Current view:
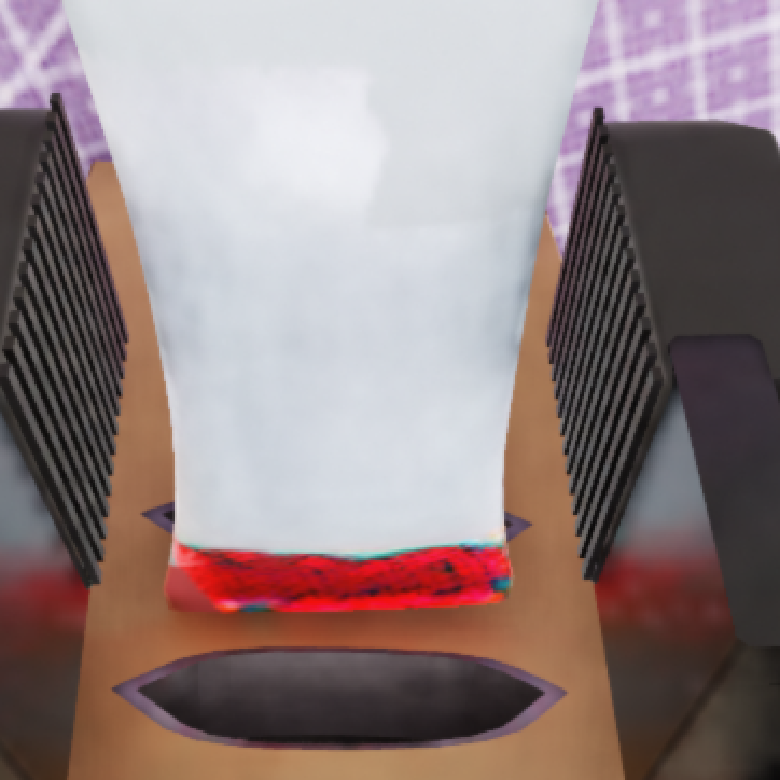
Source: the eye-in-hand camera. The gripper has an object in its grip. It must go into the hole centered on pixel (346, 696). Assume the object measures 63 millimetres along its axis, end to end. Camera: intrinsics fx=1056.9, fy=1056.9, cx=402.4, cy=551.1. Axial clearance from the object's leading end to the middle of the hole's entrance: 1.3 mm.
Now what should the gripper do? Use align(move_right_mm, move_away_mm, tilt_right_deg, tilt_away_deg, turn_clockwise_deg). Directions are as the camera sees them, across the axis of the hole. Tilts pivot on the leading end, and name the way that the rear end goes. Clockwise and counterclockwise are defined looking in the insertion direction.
align(1.2, -8.1, 3, 10, 0)
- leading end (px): [340, 605]
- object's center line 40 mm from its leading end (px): [331, 180]
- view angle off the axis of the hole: 37°
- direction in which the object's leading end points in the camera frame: [-0.04, 0.58, 0.81]
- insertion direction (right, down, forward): [-0.10, 0.70, 0.70]
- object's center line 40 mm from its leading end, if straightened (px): [383, 118]
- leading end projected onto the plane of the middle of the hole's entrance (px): [339, 616]
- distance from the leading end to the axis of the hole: 8.2 mm
